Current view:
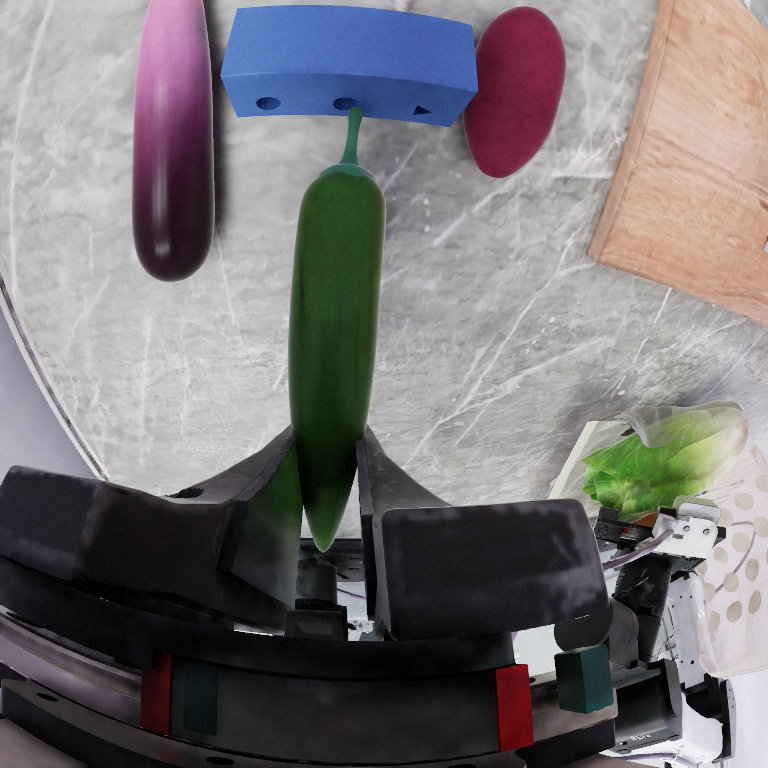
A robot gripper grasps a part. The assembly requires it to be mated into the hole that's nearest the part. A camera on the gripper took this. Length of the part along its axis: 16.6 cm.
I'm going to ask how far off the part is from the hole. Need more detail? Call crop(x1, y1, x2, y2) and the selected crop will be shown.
crop(290, 70, 390, 170)
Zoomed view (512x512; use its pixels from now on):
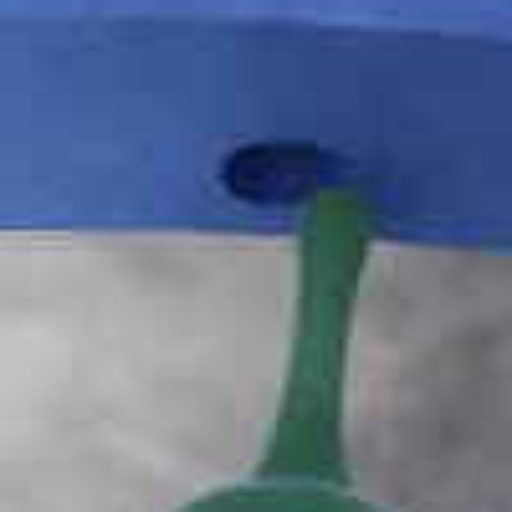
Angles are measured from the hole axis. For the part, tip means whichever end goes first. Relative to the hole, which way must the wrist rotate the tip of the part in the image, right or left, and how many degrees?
Left, 3 degrees
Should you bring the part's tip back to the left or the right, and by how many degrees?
The left, 3°
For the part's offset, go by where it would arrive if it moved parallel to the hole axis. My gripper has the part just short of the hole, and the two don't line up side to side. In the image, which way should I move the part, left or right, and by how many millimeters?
Left, 3.8 mm
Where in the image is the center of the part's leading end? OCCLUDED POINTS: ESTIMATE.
[339, 203]
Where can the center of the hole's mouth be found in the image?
[283, 174]
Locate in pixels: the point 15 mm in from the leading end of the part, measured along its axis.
[316, 391]
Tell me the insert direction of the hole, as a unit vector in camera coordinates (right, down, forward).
[0.02, -0.98, -0.18]
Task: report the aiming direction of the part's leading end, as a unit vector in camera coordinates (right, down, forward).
[0.08, -0.98, -0.18]
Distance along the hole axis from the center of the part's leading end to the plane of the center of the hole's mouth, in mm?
2.0 mm
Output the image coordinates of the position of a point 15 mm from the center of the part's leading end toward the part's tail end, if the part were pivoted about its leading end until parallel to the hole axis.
[329, 391]
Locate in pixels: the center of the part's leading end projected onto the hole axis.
[281, 197]
